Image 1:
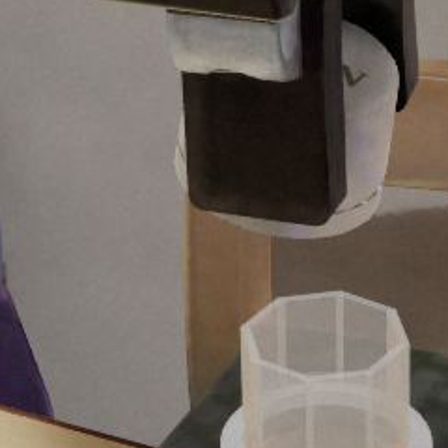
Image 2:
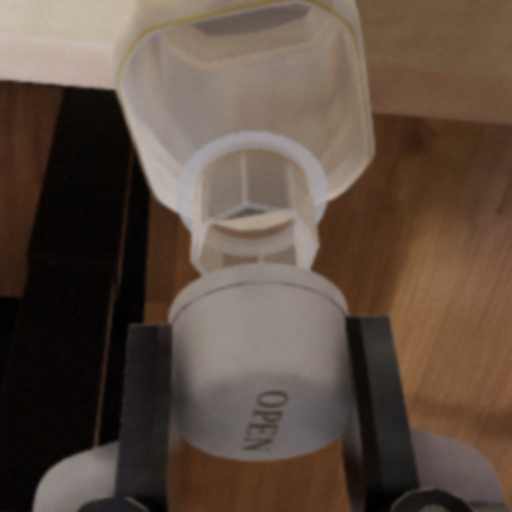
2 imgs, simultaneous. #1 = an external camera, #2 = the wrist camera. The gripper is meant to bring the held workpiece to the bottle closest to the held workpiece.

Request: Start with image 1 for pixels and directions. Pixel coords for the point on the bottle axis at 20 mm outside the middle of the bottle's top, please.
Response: x=322, y=221
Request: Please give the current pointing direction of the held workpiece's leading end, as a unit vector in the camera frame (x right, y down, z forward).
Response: [-0.13, 0.81, 0.58]
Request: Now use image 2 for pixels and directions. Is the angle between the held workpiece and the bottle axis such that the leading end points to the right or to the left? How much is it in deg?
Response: 0 degrees
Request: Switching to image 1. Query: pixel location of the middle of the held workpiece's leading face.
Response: x=277, y=177
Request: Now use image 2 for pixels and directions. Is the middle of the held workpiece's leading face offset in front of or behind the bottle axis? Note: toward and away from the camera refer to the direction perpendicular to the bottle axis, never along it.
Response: In front
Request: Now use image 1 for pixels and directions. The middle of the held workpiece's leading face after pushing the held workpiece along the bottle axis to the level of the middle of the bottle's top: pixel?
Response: x=280, y=328
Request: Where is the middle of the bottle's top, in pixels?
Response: x=324, y=335
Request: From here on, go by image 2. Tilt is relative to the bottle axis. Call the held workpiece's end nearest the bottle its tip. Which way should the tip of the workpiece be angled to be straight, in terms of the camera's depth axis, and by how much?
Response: Away from the camera, 11°
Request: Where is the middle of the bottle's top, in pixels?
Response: x=254, y=254
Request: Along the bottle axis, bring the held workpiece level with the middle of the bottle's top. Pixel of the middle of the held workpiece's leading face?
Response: x=253, y=226
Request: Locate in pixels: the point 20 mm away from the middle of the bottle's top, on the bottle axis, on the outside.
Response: x=257, y=322
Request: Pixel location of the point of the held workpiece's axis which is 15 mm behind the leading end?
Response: x=262, y=391
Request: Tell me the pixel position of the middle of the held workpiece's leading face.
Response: x=258, y=317
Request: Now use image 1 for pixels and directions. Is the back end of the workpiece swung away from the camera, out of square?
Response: No
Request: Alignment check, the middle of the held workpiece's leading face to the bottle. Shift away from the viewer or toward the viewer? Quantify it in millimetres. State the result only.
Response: 2.3 mm toward
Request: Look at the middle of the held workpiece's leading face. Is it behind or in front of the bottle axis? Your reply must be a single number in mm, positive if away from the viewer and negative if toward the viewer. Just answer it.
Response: 2.3
